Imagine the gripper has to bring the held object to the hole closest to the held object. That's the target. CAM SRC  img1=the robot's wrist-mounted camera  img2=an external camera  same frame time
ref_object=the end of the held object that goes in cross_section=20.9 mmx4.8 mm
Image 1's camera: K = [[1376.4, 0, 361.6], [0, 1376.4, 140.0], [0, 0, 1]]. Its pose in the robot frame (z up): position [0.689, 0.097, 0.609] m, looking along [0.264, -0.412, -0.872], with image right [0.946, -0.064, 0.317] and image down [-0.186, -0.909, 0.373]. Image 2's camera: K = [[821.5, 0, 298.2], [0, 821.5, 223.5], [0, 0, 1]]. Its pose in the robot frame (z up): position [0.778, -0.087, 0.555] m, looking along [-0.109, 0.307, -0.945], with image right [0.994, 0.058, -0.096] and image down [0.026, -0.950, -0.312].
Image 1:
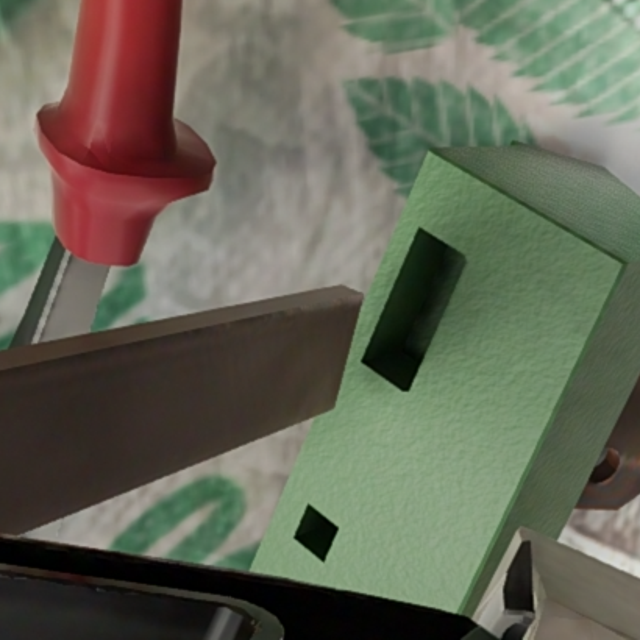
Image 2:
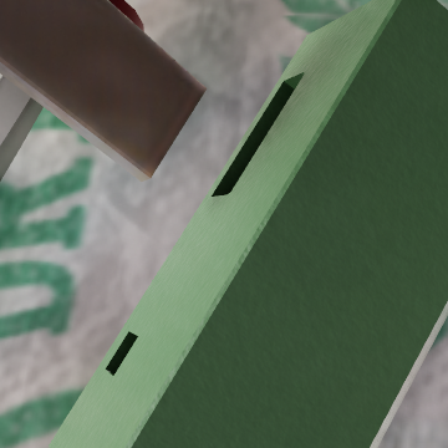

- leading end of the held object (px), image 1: (338, 347)
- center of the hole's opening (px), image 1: (413, 310)
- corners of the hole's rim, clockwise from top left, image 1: (418, 226), (468, 257), (407, 395), (360, 361)
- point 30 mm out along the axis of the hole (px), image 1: (309, 332)
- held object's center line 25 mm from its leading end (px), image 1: (259, 372)
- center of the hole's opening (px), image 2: (257, 134)
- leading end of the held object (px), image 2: (176, 135)
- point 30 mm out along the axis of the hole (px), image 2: (119, 32)
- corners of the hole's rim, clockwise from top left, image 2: (283, 80), (306, 70), (229, 194), (210, 196)
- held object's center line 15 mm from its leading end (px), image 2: (110, 80)
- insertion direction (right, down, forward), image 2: [0.77, 0.55, 0.33]
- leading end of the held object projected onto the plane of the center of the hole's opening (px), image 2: (228, 172)
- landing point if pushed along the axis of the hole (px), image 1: (377, 338)
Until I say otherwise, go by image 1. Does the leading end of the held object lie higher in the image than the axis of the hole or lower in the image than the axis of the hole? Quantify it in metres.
0.003 m lower
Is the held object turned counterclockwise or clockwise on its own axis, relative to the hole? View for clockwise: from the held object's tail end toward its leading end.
counterclockwise
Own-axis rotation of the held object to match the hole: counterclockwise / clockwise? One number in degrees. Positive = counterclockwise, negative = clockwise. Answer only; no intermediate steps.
-10
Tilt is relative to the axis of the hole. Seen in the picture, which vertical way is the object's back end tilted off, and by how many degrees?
Down, 2°
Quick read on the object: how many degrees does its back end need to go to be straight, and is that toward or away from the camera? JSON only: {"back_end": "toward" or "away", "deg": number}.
{"back_end": "away", "deg": 6}
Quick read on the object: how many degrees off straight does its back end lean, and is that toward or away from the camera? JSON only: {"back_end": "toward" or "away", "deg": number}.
{"back_end": "toward", "deg": 6}
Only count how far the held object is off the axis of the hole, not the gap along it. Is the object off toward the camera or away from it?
away
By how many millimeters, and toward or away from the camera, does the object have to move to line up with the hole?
8 mm toward the camera.
